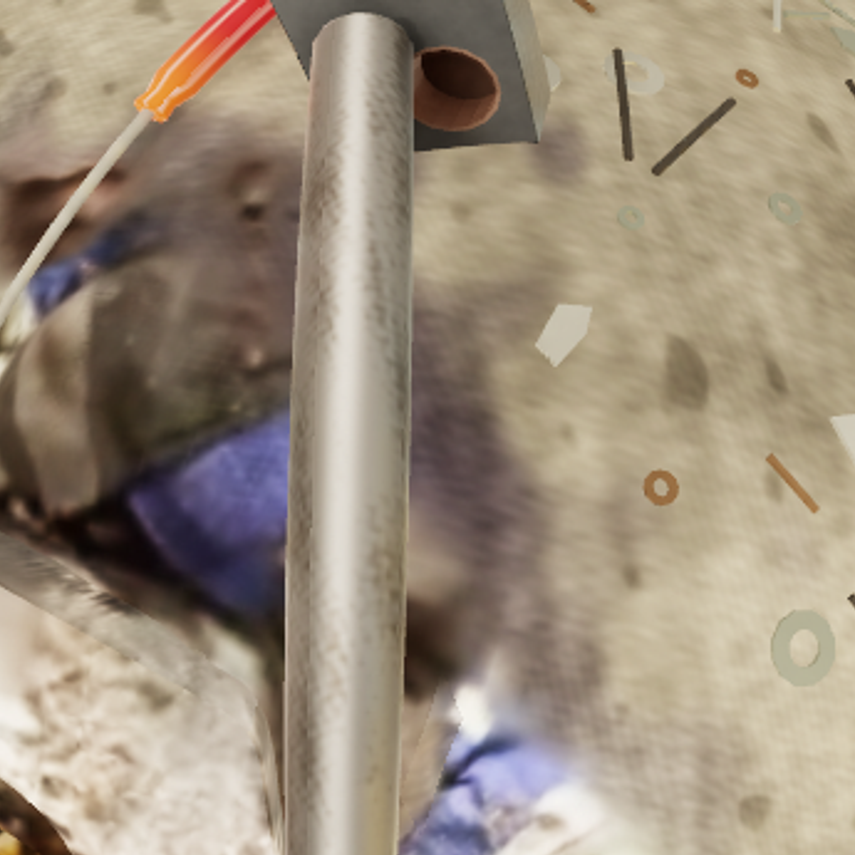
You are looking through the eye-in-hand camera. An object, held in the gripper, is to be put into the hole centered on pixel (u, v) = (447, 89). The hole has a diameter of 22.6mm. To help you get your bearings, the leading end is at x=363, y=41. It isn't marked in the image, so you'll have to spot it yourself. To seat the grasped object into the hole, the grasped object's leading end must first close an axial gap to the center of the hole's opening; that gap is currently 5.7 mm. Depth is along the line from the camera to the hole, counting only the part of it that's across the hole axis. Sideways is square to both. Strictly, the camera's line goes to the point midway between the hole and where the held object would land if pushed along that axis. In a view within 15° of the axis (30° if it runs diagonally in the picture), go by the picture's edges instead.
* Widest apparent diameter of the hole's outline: 97 px
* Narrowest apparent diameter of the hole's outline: 76 px
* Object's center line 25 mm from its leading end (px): x=360, y=110
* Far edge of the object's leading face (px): x=339, y=64
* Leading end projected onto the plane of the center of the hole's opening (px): x=369, y=35
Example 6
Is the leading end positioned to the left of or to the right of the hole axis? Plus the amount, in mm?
23.0 mm left
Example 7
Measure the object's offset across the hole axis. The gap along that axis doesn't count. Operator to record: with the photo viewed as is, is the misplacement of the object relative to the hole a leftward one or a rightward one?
Leftward
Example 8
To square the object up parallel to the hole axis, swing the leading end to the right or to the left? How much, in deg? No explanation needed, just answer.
24° right
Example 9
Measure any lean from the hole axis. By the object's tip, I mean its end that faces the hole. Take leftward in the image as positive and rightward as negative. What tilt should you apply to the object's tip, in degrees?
-24°
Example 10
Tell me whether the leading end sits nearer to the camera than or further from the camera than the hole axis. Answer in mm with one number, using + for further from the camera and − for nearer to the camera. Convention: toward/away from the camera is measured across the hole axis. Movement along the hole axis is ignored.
-1.5
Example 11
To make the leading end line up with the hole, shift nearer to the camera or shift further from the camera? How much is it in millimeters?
1.5 mm further
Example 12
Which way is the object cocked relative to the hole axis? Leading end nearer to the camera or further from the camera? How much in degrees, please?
18° nearer
